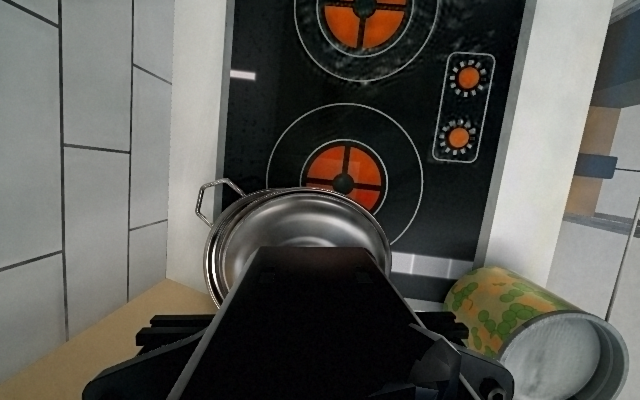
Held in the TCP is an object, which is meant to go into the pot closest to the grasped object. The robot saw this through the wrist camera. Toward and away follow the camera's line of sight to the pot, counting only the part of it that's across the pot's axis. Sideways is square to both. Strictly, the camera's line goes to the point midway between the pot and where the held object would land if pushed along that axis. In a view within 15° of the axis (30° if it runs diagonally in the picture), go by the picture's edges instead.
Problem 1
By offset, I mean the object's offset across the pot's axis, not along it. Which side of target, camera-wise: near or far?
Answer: Near.

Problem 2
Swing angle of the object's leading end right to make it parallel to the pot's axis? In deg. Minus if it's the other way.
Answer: 12

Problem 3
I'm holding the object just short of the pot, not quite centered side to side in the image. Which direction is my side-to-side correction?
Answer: Leftward.

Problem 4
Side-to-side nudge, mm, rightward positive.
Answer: -12.2 mm

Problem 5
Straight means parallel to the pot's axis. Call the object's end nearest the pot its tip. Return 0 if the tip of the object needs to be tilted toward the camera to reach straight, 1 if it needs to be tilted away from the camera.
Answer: 1

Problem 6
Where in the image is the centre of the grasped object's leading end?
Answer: (306, 268)

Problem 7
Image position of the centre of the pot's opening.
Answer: (281, 270)

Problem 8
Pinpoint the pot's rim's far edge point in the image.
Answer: (253, 334)

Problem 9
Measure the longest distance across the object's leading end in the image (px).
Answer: 173 px

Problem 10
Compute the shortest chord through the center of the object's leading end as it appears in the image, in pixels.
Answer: 148 px

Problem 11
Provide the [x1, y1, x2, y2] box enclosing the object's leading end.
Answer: [218, 186, 391, 334]

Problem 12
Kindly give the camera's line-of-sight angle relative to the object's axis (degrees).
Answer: 35°

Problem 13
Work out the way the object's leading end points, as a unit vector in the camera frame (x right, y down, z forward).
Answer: [-0.05, -0.33, 0.94]

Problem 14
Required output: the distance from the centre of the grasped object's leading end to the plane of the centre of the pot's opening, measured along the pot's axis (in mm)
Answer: 17.2 mm

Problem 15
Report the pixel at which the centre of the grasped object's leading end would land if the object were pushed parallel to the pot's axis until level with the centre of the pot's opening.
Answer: (310, 257)

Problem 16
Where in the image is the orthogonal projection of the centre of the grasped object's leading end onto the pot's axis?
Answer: (274, 283)

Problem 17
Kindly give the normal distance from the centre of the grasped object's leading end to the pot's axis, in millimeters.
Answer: 19.2 mm
